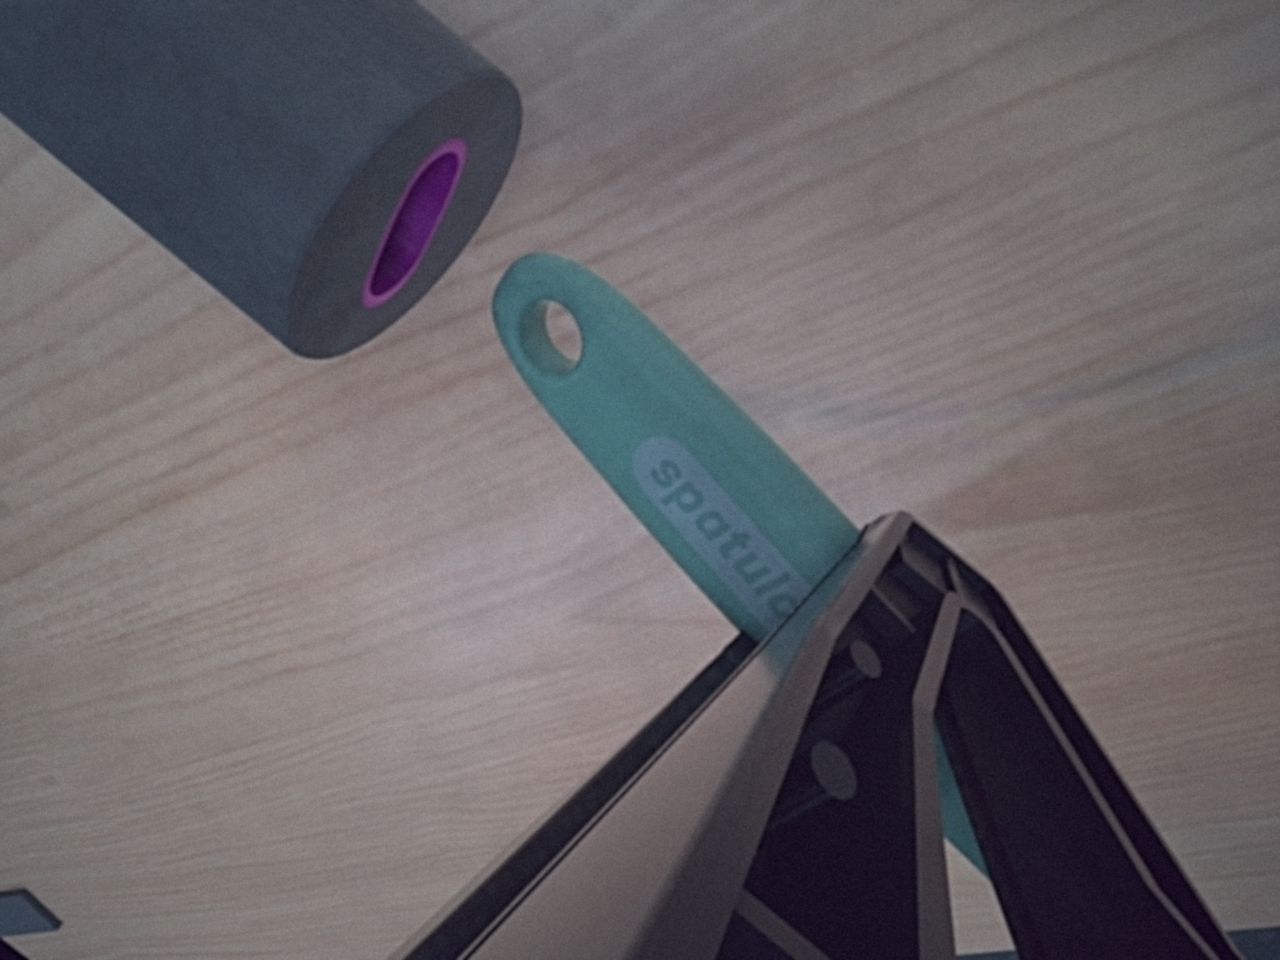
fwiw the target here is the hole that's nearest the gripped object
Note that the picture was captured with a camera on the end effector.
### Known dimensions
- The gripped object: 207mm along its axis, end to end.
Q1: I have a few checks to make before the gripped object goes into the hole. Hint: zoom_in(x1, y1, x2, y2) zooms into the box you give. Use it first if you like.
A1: zoom_in(380, 0, 1140, 760)
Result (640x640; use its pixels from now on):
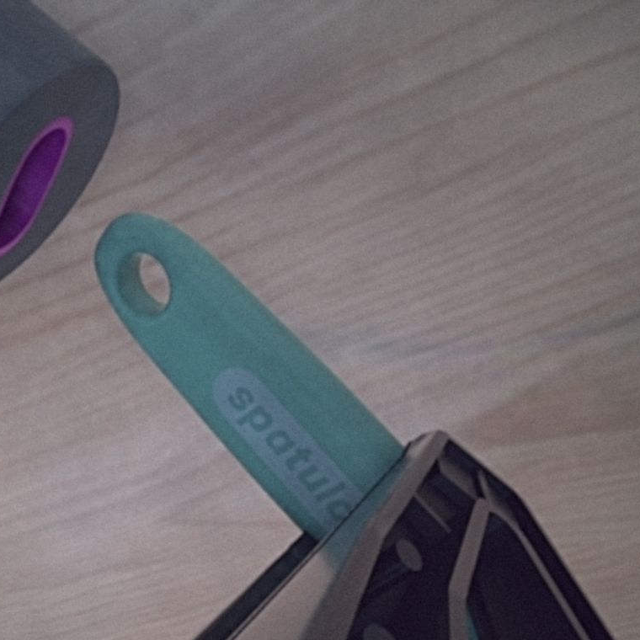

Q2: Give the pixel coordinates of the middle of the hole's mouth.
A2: (28, 191)

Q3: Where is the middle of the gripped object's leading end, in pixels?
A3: (107, 229)

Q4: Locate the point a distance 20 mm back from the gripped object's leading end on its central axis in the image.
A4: (221, 350)

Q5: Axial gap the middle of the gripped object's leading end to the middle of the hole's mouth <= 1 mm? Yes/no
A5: no

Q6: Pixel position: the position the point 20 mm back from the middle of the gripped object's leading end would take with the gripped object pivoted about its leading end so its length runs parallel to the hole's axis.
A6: (236, 335)

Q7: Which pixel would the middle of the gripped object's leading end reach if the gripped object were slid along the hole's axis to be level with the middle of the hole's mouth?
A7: (40, 173)

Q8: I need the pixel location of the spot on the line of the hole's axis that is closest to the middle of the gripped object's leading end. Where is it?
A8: (95, 246)

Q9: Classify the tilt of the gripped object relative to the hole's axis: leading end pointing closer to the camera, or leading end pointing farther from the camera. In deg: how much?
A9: 4 degrees farther

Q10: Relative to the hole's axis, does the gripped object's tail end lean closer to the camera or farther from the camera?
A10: closer

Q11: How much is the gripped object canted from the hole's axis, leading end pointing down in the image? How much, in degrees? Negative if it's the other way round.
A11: -7

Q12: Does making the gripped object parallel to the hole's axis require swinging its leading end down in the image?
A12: yes
